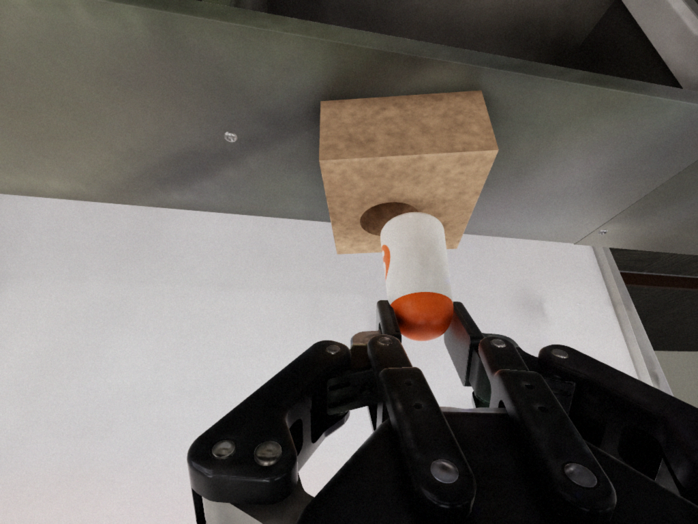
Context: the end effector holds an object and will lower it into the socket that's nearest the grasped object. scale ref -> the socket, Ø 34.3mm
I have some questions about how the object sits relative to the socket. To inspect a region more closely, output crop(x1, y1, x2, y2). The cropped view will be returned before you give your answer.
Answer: crop(270, 140, 540, 410)
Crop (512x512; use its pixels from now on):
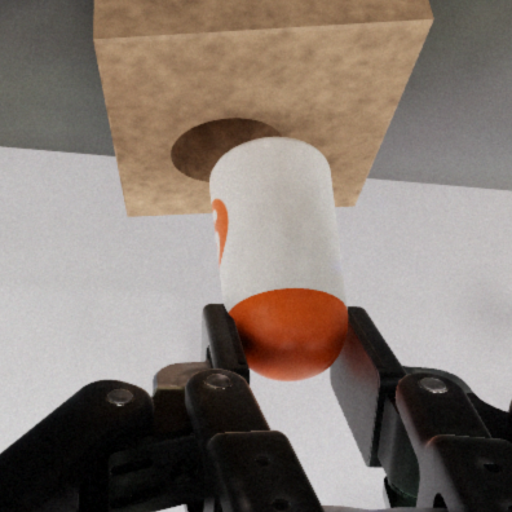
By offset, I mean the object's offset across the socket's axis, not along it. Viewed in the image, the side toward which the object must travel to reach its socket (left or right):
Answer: Left
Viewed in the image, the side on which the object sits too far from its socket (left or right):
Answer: Right
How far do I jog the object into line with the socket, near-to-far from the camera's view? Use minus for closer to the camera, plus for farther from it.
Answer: +6.1 mm
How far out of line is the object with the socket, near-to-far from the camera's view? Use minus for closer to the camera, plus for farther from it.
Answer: -6.1 mm
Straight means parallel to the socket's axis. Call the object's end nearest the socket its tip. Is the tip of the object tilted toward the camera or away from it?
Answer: away
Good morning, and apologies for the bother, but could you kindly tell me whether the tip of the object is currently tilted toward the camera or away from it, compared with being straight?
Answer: Away
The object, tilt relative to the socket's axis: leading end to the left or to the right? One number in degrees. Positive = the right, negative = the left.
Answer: 0
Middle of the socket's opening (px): [227, 152]
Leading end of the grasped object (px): [268, 173]
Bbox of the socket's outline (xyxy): [170, 118, 285, 182]
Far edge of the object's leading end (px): [270, 208]
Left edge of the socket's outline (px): [171, 159]
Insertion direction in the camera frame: [-0.02, -0.89, 0.46]
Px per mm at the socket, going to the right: 3.3
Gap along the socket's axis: 12.7 mm
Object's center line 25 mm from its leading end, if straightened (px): [277, 253]
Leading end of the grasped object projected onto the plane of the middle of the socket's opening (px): [263, 136]
